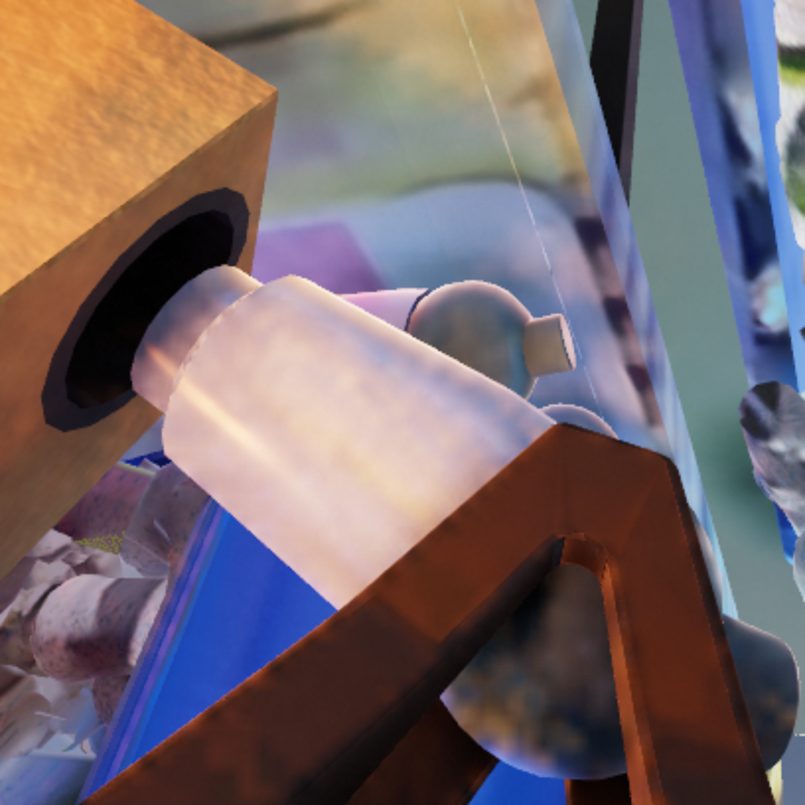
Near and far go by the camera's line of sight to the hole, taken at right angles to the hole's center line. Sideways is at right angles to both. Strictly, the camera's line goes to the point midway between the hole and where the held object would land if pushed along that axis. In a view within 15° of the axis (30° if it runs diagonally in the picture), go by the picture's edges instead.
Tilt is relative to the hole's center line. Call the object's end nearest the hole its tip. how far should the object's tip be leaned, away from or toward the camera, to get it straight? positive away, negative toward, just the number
-8.0°
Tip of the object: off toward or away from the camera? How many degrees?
Away, 8.0°
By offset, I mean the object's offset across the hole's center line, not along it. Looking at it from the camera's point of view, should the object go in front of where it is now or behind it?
behind
